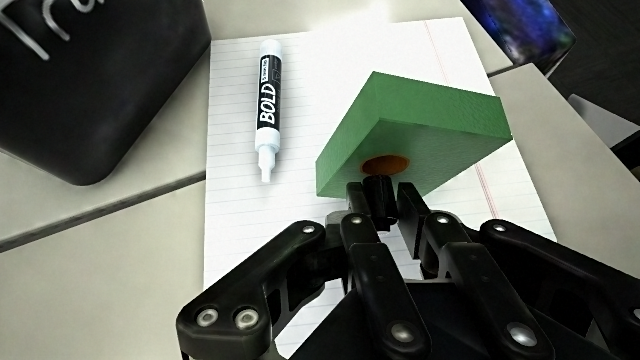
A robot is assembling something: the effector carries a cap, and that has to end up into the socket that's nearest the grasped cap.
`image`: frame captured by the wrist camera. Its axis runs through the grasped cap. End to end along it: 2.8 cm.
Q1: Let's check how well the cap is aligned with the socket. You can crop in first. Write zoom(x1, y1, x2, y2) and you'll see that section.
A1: zoom(330, 130, 450, 250)
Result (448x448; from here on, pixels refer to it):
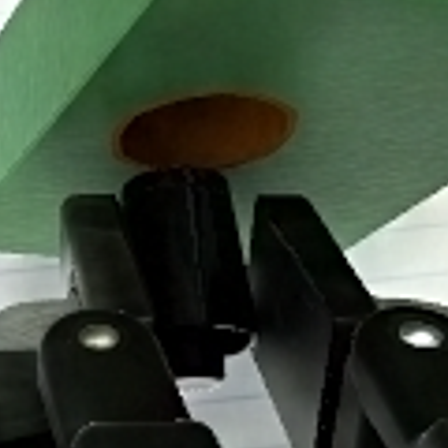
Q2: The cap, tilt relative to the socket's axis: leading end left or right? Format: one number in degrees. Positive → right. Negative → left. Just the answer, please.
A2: 1
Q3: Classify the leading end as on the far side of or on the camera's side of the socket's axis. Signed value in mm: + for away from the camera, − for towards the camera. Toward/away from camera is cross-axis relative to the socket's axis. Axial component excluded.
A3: 11.0
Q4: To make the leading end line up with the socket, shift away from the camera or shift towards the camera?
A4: Towards
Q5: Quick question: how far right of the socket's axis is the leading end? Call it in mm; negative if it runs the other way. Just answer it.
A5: -4.5
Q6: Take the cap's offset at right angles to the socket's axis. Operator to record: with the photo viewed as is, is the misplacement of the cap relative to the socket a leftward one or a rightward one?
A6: Leftward
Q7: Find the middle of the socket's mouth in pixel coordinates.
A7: [202, 134]
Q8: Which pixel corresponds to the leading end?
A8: [174, 186]
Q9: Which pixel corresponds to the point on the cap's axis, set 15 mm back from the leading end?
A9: [183, 288]
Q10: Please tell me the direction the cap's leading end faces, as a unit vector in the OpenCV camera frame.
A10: [-0.01, -0.92, 0.40]
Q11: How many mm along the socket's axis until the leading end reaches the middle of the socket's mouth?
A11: 2.1 mm
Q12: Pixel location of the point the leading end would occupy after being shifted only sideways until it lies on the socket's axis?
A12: [204, 149]
